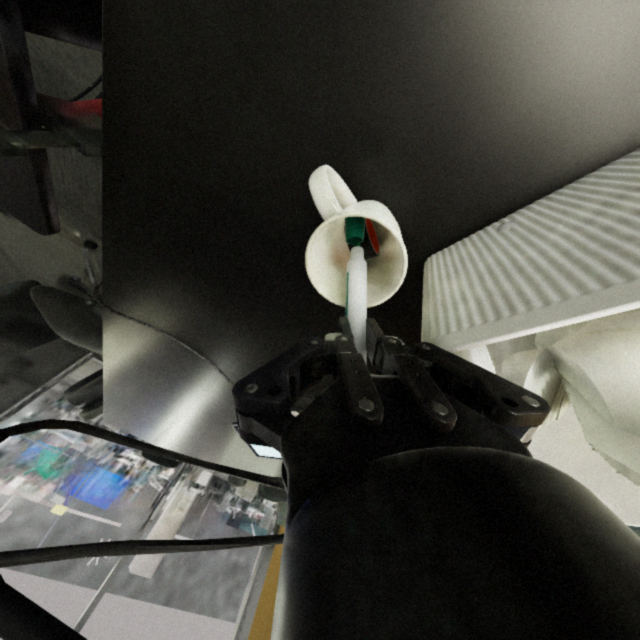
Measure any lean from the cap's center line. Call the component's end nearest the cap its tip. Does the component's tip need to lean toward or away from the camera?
It needs to lean toward the camera.

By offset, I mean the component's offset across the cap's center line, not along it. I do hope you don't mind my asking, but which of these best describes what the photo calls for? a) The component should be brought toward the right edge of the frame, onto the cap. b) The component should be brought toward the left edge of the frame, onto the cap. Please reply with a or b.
b

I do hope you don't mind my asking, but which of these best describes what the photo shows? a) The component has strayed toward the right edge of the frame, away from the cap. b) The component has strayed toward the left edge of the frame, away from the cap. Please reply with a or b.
a

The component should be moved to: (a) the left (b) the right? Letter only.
a
